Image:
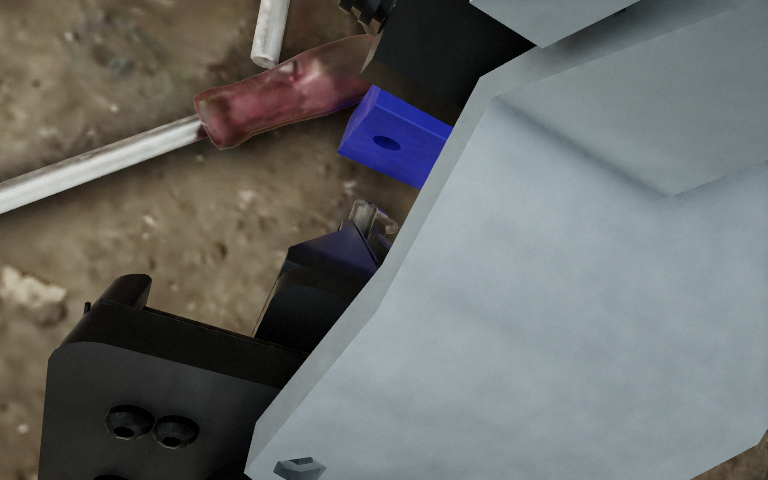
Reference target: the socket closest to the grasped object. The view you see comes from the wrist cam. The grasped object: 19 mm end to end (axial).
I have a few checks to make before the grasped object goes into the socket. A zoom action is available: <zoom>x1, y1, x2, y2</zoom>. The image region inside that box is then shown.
<zoom>320, 100, 450, 230</zoom>
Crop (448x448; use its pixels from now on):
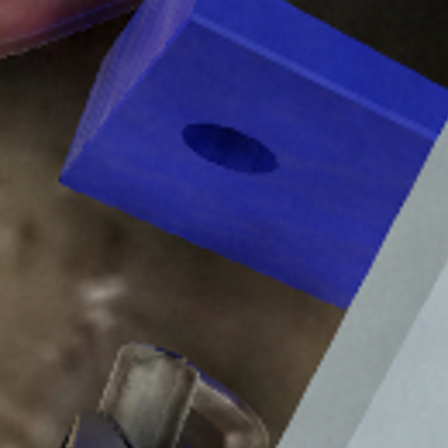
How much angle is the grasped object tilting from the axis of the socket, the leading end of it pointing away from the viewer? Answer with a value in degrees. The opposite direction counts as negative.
0
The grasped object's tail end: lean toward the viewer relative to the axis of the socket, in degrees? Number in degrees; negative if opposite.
0
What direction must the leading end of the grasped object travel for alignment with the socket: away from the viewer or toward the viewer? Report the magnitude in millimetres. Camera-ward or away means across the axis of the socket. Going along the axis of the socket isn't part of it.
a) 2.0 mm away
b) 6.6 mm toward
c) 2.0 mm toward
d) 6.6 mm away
b
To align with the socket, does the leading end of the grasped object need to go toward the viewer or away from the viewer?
toward
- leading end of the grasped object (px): [162, 357]
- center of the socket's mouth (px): [229, 149]
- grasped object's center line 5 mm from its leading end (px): [148, 396]
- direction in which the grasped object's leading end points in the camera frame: [0.32, -0.93, 0.16]
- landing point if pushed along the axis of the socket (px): [227, 170]
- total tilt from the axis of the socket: 1 degree
